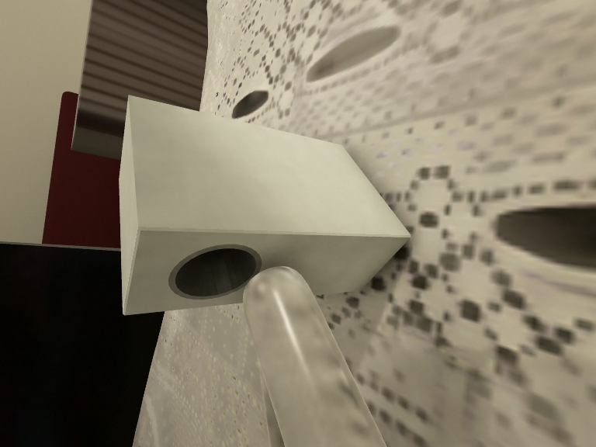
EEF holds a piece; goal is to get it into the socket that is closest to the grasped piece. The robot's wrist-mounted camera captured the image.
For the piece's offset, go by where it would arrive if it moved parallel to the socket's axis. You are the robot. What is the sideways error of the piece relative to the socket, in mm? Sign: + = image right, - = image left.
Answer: +11 mm
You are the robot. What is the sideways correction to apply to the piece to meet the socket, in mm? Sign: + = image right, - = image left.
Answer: -11 mm
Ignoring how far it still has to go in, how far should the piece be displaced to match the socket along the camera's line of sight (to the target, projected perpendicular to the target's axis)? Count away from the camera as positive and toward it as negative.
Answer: -4 mm
